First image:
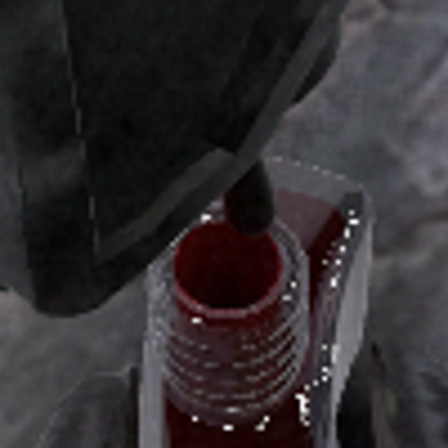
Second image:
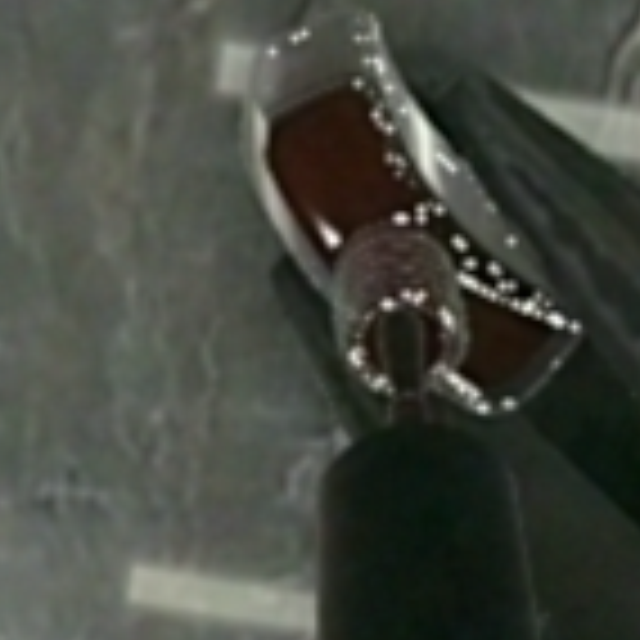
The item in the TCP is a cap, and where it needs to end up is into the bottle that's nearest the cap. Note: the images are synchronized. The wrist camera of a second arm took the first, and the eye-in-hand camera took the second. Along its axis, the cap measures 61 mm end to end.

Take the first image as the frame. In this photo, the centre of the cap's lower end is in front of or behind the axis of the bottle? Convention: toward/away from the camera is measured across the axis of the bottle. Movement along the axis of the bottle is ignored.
Behind
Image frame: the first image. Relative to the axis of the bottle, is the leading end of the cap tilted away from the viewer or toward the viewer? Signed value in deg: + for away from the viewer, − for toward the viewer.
4
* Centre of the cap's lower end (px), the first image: x=251, y=218
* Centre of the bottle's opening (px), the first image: x=227, y=263
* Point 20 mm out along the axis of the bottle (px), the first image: x=208, y=98
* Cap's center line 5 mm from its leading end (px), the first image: x=245, y=184
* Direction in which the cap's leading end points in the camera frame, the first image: [0.13, 0.53, 0.84]
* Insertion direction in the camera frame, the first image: [0.08, 0.60, 0.80]
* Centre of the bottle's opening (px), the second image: x=402, y=344
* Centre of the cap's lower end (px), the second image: x=399, y=322
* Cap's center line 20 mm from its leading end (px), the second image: x=410, y=461
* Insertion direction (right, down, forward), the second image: [-0.02, -0.25, 0.97]
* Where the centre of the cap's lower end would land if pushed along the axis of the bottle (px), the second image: x=398, y=312
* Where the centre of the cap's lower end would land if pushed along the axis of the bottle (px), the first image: x=253, y=232
